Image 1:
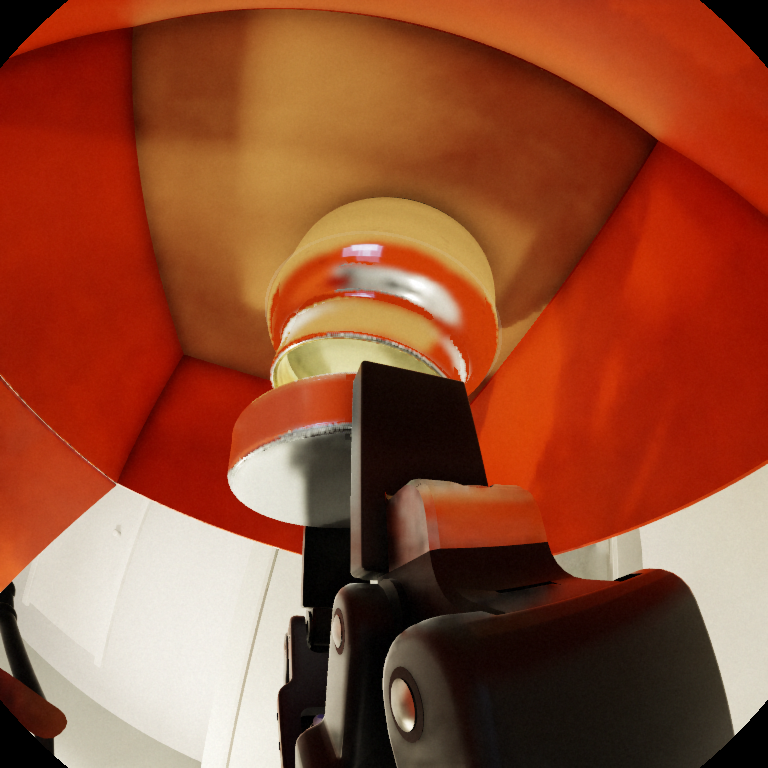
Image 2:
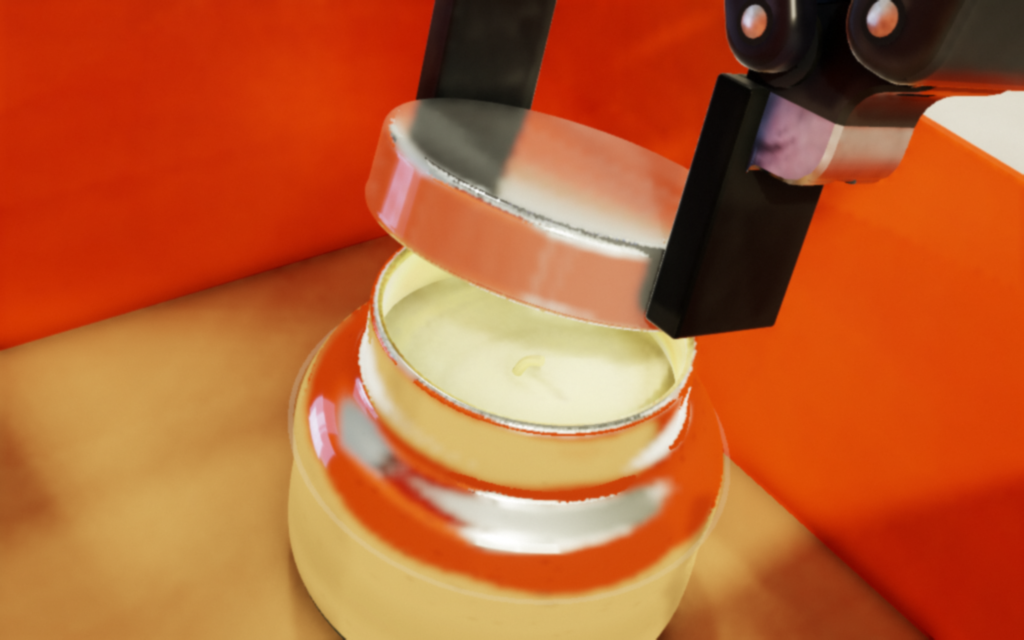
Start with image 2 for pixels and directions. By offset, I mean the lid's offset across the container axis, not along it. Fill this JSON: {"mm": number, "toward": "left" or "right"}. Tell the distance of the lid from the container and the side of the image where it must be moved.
{"mm": 0.8, "toward": "right"}
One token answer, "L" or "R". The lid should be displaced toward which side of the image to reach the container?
R
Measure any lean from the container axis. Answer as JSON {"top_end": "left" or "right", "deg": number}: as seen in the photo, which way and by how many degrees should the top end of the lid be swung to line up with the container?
{"top_end": "left", "deg": 6}
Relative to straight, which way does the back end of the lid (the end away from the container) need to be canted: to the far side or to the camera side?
Camera side
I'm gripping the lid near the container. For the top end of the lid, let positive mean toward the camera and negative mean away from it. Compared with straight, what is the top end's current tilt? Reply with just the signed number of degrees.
-15
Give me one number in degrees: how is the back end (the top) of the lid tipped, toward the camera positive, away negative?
-15°
